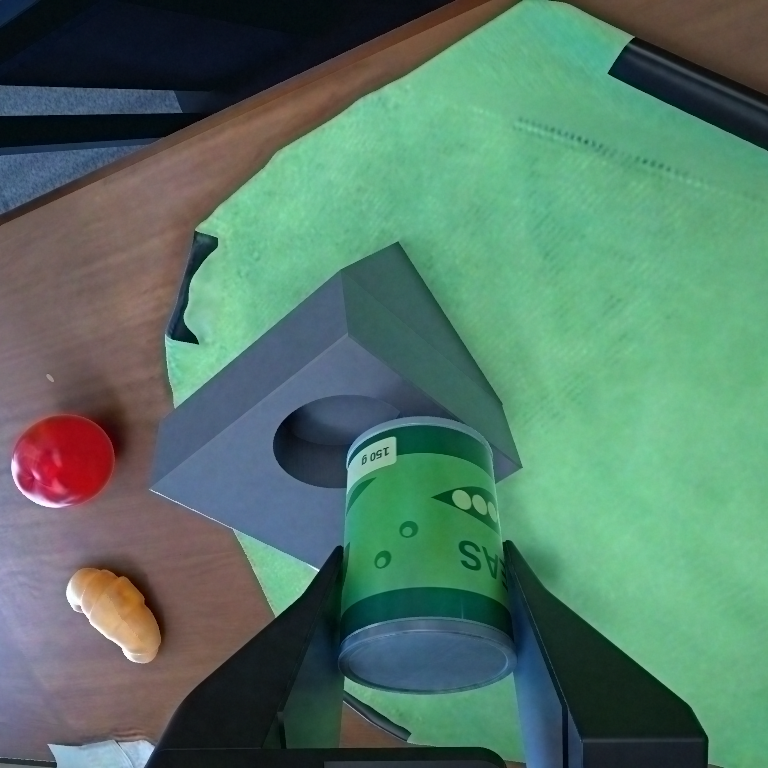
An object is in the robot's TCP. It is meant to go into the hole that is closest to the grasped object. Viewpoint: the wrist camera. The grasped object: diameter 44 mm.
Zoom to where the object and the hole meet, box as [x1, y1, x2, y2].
[200, 250, 660, 710]
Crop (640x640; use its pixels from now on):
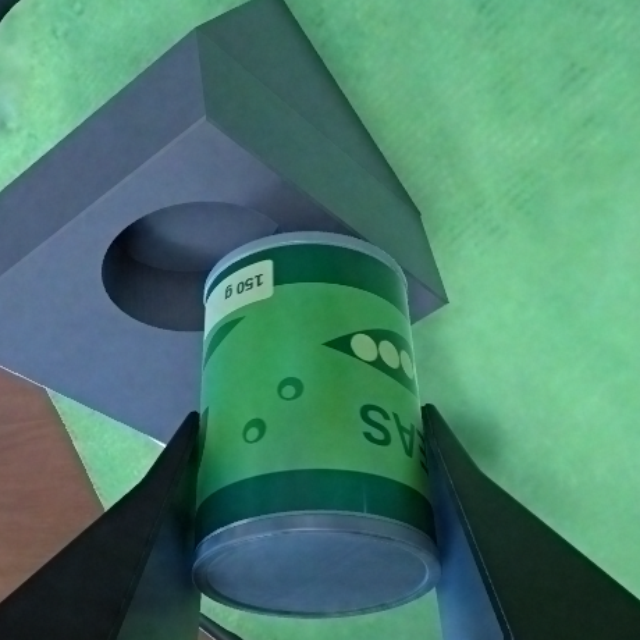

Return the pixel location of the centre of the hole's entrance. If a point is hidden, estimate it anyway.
[199, 270]

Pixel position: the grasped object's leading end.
[305, 293]

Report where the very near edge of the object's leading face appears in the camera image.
[299, 230]

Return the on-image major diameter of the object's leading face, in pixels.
202 px

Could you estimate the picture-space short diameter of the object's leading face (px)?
117 px

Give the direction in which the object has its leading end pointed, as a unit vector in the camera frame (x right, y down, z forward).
[0.00, -0.75, 0.66]

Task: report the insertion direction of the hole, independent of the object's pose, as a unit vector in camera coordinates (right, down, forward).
[-0.11, -0.68, 0.72]

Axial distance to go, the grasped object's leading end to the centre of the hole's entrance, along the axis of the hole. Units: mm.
14.1 mm

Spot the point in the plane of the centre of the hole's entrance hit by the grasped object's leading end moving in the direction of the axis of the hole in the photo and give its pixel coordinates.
[296, 245]

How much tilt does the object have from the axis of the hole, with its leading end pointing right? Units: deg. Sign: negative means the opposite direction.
7

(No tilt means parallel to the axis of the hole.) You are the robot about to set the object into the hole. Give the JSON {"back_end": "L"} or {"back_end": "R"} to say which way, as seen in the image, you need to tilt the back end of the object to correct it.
{"back_end": "R"}

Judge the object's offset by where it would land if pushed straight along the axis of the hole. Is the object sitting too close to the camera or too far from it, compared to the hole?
Too close

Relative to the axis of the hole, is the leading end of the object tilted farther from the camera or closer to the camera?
Closer

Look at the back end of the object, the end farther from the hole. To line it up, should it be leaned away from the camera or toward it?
Toward it

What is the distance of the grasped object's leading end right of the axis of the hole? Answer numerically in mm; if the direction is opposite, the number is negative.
22.7
